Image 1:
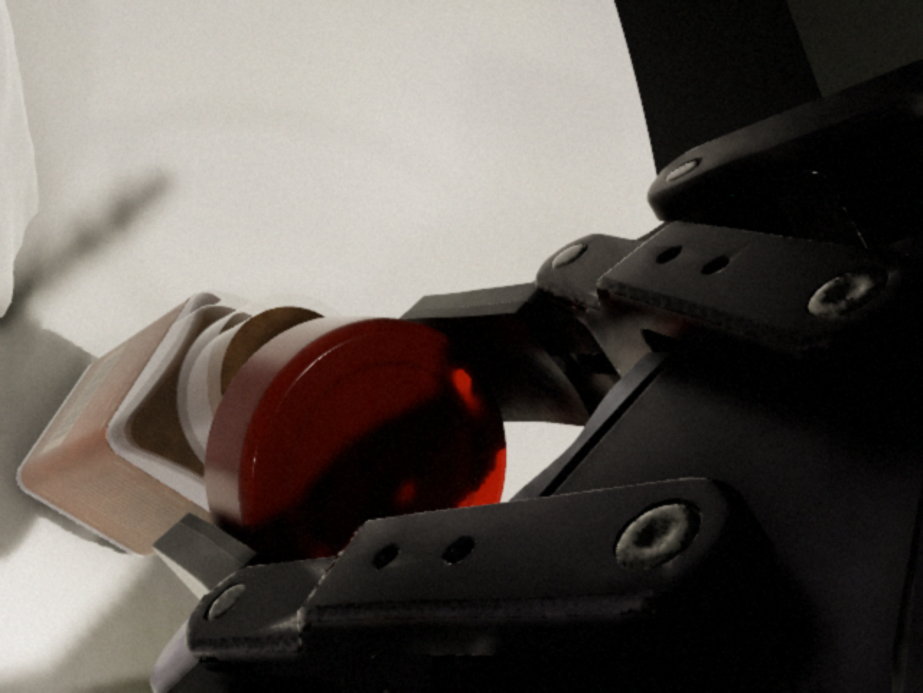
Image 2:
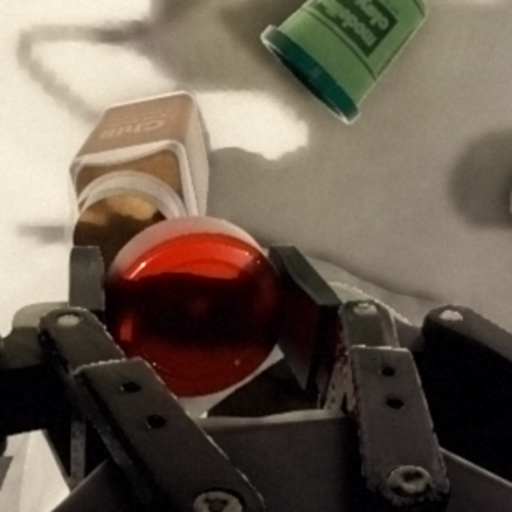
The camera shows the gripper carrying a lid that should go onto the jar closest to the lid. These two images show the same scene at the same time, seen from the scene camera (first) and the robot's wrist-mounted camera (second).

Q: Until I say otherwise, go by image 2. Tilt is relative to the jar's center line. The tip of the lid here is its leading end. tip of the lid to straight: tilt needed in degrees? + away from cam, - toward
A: -11°

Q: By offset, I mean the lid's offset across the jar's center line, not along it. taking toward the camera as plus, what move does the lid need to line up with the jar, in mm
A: -8.3 mm

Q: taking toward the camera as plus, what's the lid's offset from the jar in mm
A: +8.3 mm

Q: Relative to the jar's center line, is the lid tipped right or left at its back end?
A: right
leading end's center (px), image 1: (341, 457)
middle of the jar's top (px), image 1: (298, 386)
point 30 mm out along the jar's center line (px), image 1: (382, 353)
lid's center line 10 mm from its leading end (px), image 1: (371, 466)
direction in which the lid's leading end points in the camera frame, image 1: [-0.55, -0.04, 0.83]
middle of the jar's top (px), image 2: (123, 243)
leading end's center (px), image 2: (188, 297)
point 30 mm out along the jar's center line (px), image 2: (106, 292)
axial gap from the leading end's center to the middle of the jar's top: 36.2 mm
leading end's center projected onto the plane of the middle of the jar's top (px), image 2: (195, 235)
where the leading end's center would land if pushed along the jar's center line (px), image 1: (240, 483)
